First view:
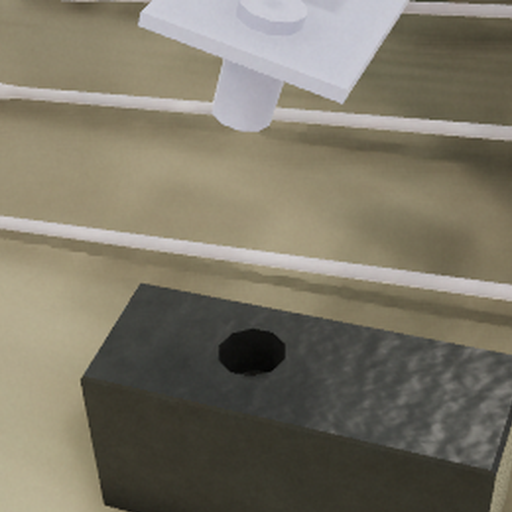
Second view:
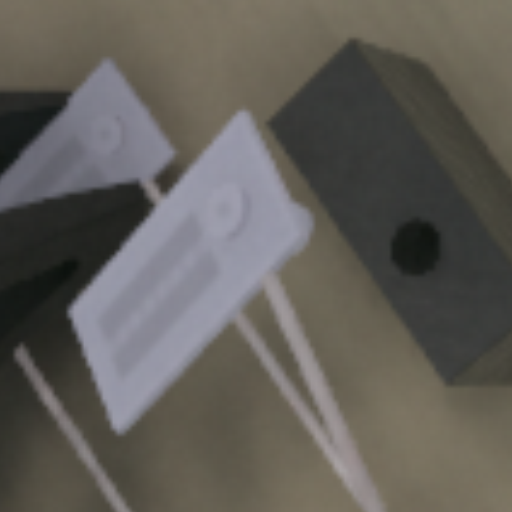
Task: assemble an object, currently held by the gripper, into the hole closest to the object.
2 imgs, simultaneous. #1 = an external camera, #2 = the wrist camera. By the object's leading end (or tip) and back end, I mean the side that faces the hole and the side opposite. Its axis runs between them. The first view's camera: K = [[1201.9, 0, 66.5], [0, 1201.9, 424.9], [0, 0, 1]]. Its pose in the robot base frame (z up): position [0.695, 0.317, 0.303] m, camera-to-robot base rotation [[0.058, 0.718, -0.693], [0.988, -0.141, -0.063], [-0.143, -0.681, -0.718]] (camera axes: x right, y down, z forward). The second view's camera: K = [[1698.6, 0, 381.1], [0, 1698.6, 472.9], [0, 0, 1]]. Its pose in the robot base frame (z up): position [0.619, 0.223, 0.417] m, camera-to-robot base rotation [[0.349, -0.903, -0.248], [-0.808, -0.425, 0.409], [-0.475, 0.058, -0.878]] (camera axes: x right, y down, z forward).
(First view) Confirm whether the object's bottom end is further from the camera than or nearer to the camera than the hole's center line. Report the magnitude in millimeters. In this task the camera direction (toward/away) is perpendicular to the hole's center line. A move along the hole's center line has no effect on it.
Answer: 0.3 mm nearer
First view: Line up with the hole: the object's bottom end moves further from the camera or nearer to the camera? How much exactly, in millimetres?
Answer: 0.3 mm further
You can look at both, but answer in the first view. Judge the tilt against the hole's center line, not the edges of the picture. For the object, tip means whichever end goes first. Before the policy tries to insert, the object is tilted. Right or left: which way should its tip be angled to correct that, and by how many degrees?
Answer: Right, 16.6 degrees
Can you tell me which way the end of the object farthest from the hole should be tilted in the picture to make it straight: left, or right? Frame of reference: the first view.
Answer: Left
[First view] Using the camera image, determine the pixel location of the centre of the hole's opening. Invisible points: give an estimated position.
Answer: (251, 352)
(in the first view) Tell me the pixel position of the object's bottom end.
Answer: (241, 114)
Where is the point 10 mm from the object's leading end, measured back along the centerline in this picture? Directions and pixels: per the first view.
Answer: (267, 22)
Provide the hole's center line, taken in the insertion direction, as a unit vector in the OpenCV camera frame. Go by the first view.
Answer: [0.14, 0.68, 0.72]
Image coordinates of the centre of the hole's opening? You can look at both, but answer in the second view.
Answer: (416, 247)
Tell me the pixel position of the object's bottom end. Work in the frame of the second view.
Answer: (295, 229)
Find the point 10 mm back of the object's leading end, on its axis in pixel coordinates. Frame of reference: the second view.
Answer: (235, 213)
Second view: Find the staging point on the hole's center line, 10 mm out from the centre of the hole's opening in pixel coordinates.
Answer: (382, 243)
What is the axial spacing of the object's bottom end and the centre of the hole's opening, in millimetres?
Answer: 33.2
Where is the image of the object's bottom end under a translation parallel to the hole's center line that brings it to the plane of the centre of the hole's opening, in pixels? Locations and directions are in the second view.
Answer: (417, 245)
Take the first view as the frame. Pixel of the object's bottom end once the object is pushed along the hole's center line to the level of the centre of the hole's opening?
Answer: (252, 353)
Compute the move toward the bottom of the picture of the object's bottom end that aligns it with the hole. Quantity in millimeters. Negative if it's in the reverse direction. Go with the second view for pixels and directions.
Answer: +0.3
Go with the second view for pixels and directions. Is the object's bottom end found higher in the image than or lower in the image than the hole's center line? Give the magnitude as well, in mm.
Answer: 0.3 mm higher
